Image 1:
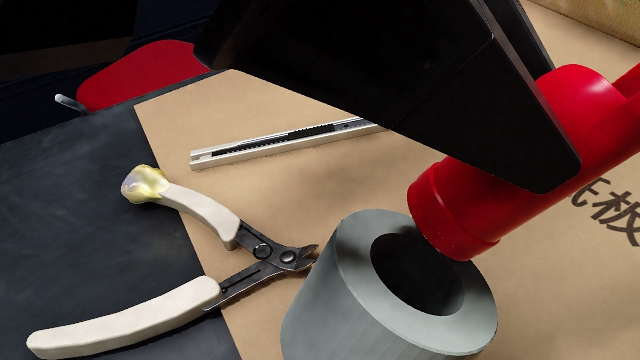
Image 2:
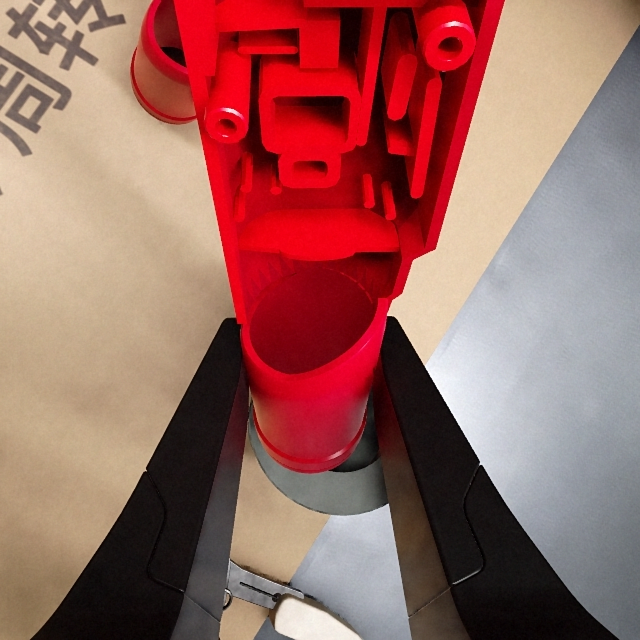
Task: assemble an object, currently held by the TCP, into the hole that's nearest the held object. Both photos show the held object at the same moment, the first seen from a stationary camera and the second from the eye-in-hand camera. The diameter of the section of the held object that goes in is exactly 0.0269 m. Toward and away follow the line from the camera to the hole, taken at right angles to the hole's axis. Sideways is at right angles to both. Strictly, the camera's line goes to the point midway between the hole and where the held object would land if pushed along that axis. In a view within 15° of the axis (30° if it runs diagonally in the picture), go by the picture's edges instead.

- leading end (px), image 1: (440, 220)
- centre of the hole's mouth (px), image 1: (417, 271)
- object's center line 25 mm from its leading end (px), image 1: (512, 168)
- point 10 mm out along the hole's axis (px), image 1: (436, 247)
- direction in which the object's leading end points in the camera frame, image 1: [-0.58, 0.57, 0.57]
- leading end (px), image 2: (309, 422)
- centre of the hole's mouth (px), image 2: (341, 416)
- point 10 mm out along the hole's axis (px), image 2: (343, 411)
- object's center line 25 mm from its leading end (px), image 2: (310, 378)
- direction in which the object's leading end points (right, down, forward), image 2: [-0.02, 0.53, 0.85]
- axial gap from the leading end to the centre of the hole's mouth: 12.4 mm
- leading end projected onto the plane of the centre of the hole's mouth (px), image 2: (310, 428)
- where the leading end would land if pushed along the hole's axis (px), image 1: (417, 250)
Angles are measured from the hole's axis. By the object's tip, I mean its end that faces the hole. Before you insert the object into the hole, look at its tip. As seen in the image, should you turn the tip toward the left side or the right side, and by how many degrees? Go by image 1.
The right side, 15 degrees
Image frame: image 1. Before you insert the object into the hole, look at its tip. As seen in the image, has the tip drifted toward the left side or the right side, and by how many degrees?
The left side, 15 degrees
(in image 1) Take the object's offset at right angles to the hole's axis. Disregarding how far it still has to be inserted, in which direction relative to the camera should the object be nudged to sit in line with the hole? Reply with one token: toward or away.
toward
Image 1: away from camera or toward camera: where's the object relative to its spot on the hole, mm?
away from camera, 8.6 mm
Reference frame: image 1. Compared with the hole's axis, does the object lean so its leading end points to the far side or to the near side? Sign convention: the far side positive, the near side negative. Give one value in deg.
0
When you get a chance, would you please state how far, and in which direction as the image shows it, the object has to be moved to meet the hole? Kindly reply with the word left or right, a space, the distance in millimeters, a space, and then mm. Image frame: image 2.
right 8.7 mm
